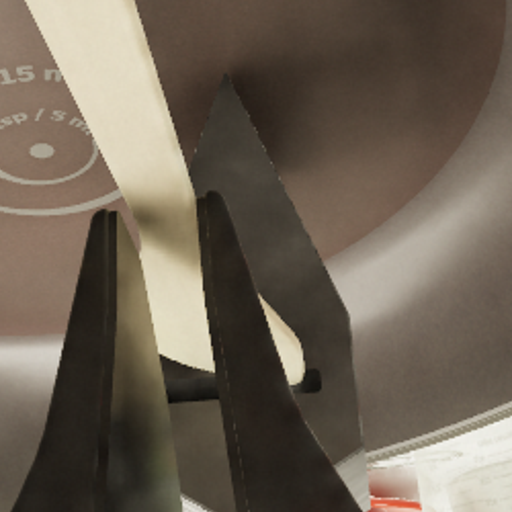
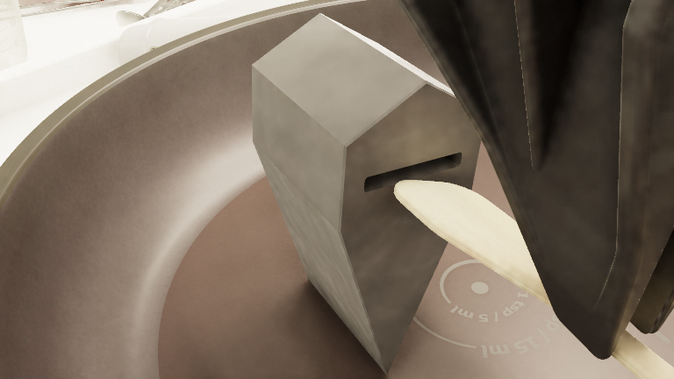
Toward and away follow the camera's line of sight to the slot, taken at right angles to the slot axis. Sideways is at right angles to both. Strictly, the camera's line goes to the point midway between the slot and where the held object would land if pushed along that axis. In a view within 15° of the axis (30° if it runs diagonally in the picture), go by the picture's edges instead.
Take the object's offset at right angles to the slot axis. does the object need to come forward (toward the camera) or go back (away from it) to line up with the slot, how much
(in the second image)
forward, 1.8 mm
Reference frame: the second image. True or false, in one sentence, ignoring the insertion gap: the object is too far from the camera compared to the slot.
True, it is too far from the camera.
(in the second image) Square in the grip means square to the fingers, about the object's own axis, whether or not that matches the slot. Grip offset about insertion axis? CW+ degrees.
+21.8°
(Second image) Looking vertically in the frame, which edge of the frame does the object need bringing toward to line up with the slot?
The top edge
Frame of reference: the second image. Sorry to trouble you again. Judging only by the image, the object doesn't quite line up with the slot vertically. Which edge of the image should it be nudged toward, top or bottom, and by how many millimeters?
Top, 0.8 mm
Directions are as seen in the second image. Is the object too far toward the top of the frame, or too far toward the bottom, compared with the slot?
Too far toward the bottom
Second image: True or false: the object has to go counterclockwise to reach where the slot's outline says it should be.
True.
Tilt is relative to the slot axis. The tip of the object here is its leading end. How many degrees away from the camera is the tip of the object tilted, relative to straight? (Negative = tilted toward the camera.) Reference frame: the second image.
2.6°
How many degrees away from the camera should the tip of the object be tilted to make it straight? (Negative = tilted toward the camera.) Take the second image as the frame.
-2.6°
